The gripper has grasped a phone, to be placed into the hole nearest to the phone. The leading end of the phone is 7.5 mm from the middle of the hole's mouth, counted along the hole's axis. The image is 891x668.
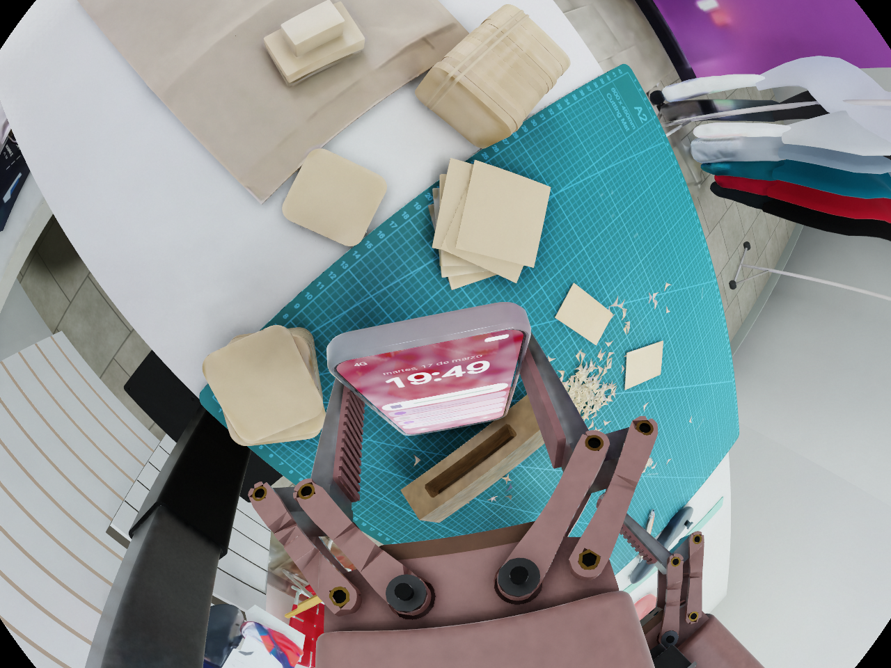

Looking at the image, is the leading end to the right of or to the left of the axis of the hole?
Left
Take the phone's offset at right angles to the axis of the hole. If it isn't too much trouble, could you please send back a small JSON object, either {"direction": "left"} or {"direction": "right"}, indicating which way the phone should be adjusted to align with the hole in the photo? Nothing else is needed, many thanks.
{"direction": "right"}
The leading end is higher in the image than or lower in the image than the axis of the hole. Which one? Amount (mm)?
Higher, 28 mm
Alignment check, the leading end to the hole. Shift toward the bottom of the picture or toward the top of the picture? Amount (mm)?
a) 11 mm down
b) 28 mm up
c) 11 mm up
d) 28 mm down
d
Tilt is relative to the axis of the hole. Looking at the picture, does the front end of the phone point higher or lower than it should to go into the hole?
higher
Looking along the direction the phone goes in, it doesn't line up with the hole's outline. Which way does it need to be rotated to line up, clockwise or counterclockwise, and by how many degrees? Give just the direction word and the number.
counterclockwise 26
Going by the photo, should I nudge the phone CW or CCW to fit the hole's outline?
Nudge it 26° CCW.
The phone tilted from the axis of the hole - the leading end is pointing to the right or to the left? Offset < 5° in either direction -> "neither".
Left
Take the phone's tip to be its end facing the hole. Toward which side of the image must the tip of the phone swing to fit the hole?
Right
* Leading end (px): (454, 421)
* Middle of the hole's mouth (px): (470, 461)
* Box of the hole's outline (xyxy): [423, 422, 517, 498]
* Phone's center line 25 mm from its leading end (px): (451, 413)
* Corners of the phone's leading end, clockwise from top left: (410, 422), (495, 406), (498, 420), (412, 436)
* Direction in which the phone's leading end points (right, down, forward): [0.09, 0.43, 0.90]
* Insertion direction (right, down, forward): [0.27, 0.51, 0.82]
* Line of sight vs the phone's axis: 12°
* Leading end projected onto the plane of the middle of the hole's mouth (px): (456, 424)
